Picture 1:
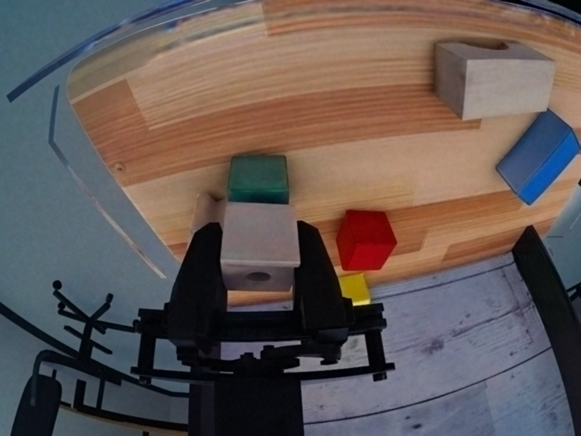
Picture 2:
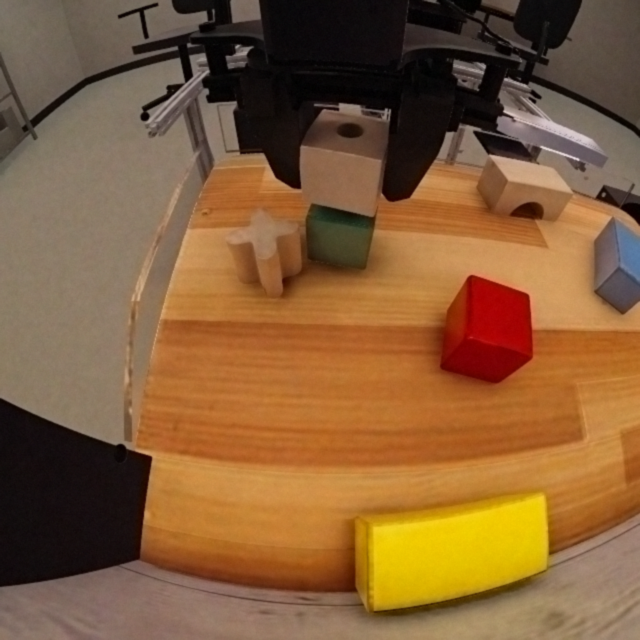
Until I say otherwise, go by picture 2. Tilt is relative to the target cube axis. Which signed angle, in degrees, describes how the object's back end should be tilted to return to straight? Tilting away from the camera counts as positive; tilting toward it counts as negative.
+6°
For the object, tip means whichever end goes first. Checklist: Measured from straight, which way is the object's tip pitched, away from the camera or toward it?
The tip is pitched 6° away from the camera.
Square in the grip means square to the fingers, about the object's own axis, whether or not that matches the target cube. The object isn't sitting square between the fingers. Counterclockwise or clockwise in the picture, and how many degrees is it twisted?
Clockwise, 7°
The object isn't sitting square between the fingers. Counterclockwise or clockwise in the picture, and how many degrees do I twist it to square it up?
Counterclockwise, 7°
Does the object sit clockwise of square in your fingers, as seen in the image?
Yes
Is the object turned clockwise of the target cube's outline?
Yes.
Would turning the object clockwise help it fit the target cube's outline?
No.
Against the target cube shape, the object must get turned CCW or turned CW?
CCW
